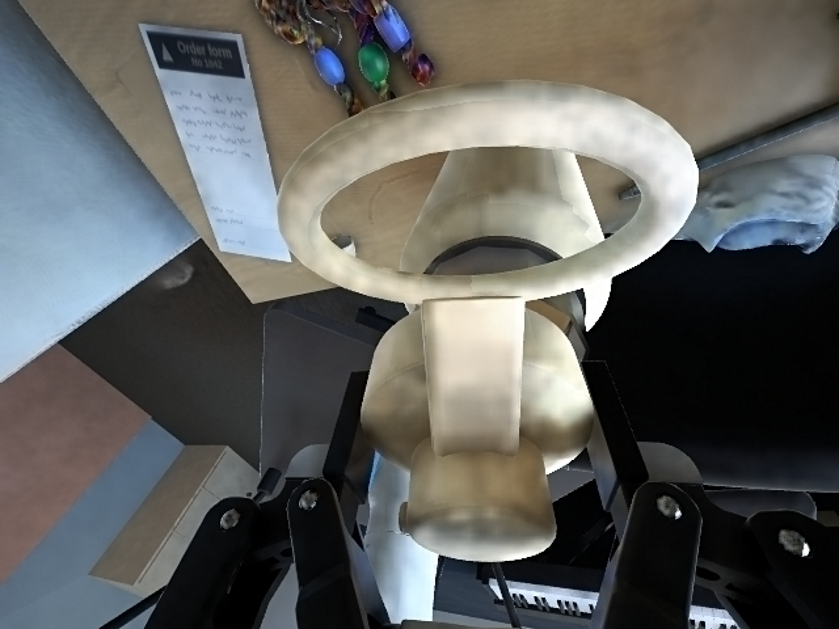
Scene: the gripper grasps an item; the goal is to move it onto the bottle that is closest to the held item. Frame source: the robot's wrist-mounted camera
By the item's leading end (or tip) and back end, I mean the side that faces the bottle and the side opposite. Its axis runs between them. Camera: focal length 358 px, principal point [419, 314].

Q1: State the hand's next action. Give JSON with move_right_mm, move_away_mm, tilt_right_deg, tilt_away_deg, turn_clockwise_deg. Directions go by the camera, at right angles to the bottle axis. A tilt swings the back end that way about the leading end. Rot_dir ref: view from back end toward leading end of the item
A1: {"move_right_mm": 6.7, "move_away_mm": -4.5, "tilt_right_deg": -8, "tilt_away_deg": 0, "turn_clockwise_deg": 0}
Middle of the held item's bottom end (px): [470, 375]
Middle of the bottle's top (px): [492, 356]
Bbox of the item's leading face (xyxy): [372, 296, 574, 430]
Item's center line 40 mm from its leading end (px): [475, 489]
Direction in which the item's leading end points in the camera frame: [0.08, -0.64, 0.76]
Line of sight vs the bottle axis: 46.4°
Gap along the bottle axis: 6.0 mm
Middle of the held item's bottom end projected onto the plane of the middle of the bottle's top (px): [472, 362]
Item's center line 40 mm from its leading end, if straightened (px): [455, 486]
